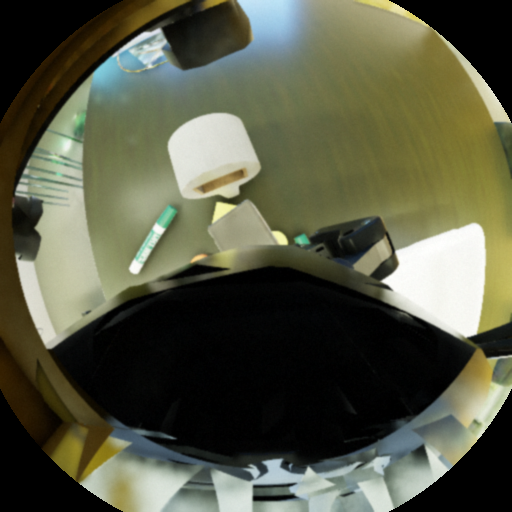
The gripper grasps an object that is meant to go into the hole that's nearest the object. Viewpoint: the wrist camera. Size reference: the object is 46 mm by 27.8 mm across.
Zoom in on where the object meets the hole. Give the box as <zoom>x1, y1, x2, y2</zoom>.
<zoom>120, 90, 270, 240</zoom>
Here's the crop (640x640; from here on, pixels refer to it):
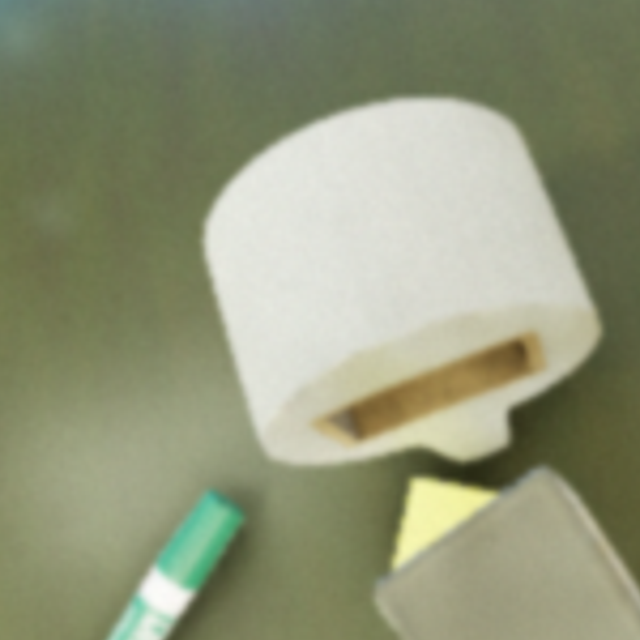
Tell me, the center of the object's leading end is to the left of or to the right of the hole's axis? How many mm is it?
2 mm left
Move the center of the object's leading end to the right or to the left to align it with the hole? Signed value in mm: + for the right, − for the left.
2
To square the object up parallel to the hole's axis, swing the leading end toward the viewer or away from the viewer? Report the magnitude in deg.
10° toward
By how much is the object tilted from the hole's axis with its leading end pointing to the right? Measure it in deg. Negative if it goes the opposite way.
-12
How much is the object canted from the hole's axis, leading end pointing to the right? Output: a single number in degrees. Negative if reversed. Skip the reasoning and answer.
-12
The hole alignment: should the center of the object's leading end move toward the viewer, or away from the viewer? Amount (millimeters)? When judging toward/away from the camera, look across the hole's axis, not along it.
Can't tell exactly from this view: somewhere between 4 mm toward and 10 mm away. A closer look or another angle would help.
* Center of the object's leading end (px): [473, 534]
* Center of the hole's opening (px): [433, 392]
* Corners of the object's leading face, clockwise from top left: [367, 587], [543, 461], [571, 488], [416, 596]
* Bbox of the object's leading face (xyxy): [367, 461, 571, 596]
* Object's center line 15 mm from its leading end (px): [508, 590]
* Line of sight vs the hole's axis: 72°
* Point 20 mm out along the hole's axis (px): [461, 469]
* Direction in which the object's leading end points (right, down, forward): [-0.53, -0.85, 0.06]
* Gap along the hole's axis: 36 mm
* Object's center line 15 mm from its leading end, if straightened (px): [496, 597]
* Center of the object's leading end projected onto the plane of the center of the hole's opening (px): [421, 388]
